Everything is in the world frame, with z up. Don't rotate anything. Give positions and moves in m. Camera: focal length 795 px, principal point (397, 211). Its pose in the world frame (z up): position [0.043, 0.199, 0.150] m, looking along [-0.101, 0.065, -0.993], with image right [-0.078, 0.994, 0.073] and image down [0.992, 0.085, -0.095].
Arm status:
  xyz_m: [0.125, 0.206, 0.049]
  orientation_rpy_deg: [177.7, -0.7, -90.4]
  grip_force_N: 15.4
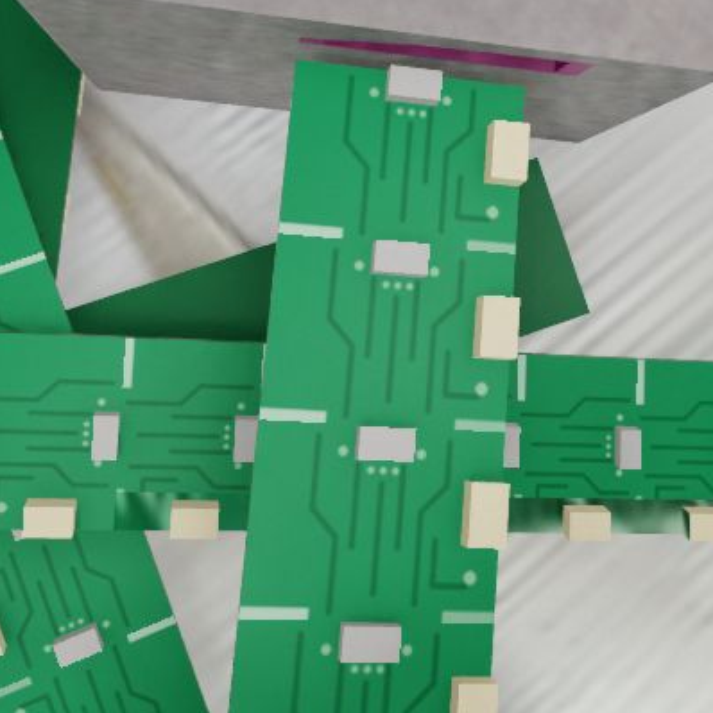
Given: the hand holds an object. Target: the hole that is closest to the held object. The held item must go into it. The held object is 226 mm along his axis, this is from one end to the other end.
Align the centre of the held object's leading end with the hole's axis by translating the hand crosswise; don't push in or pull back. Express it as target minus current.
[0.000, 0.004, 0.000]
